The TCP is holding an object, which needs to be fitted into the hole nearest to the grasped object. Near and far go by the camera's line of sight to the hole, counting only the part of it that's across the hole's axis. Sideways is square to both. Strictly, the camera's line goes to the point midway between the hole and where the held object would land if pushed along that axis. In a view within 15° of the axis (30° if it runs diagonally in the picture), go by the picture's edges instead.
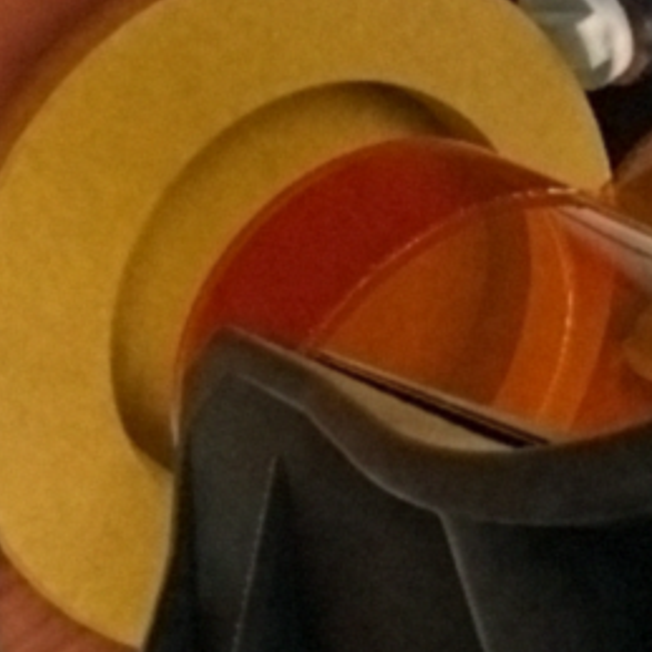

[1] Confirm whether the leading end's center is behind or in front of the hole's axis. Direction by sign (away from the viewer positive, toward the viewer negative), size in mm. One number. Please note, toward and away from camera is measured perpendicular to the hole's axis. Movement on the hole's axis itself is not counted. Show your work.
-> Leading end at (392, 354), hole at (345, 311)
Gap along the axis ≈ 9.1 mm
Pushed straight in, it lands at (368, 336)
Its miss has a component of 33.7 px away from the viewer
Scale that way ≈ 4.32 px/mm
Offset = 33.7 / 4.32 = 7.8 mm
Answer: 7.8

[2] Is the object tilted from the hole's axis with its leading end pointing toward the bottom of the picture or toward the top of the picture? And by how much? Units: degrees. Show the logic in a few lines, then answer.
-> Leading end at (392, 354)
10 mm back along its center line: (420, 381)
If it were straight, that would be at (421, 377)
The difference has a component of 4.7 px toward the bottom of the picture
At about 5.9 px/mm, that's 4.7 / 5.9 = 0.8 mm
Its back end leans asin(0.8 / 10) = 5° that way, so its leading end points toward the top of the picture
Answer: 5° up

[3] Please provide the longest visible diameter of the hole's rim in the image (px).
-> 481

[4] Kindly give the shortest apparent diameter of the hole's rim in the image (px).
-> 391

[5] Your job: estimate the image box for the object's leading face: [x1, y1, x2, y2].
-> [170, 137, 573, 559]

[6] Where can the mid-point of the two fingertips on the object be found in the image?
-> (228, 351)

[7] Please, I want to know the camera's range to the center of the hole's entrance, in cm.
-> 18.0 cm

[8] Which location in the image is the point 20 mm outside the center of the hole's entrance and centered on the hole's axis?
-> (399, 353)

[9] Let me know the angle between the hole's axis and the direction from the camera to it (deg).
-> 35
